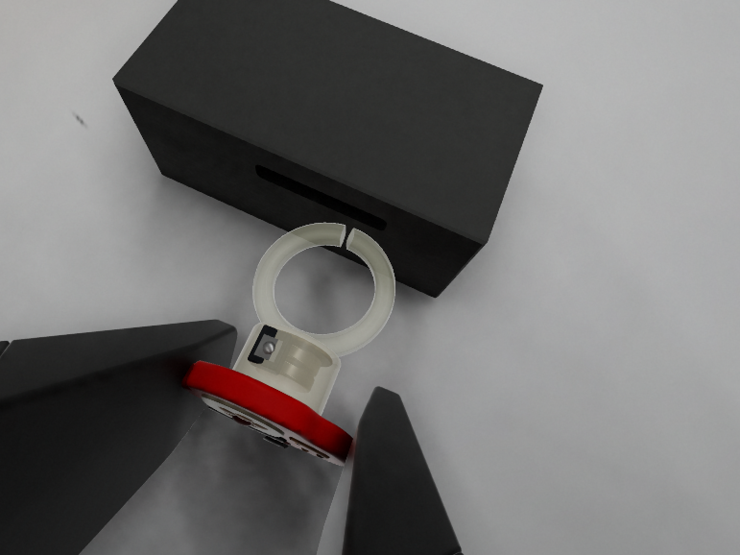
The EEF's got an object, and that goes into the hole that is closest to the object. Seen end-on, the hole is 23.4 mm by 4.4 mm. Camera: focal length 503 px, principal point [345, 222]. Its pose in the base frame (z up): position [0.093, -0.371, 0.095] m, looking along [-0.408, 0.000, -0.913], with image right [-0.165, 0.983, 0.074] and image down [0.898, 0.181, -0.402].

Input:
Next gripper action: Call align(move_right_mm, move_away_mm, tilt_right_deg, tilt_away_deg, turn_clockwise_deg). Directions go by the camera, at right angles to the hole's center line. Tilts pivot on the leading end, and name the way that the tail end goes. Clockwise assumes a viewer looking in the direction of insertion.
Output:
align(-6.9, -5.1, -1, 5, 8)

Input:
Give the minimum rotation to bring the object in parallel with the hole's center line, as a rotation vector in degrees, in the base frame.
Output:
[1, 5, -2]

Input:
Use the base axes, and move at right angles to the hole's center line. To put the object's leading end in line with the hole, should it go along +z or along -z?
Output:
+z

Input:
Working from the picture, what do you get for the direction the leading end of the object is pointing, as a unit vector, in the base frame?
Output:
[-0.97, 0.22, -0.08]

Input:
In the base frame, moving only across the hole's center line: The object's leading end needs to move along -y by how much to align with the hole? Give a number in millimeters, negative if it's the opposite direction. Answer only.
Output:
+5.9

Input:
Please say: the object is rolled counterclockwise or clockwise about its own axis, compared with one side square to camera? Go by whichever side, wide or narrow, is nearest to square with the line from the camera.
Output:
counterclockwise

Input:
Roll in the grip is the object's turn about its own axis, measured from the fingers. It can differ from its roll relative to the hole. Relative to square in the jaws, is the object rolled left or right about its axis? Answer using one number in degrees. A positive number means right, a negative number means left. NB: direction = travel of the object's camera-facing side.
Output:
-1

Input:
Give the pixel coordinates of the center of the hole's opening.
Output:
[319, 197]

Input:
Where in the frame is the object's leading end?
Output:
[350, 229]

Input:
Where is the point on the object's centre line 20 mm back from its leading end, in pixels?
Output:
[302, 335]

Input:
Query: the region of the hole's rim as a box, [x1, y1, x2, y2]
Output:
[254, 162, 388, 232]

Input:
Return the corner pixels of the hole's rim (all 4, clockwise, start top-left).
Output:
[254, 162], [388, 221], [383, 232], [256, 176]

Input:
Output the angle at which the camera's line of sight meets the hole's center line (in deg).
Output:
66

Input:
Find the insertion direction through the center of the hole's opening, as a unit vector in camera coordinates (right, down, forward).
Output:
[0.41, -0.82, 0.39]

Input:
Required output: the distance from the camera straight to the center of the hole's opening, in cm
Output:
8.2 cm

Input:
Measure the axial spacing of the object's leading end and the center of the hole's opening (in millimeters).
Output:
0.4

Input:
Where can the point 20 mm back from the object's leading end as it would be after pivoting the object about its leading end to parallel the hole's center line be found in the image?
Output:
[297, 335]

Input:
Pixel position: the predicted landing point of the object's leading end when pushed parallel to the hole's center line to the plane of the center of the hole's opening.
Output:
[351, 227]
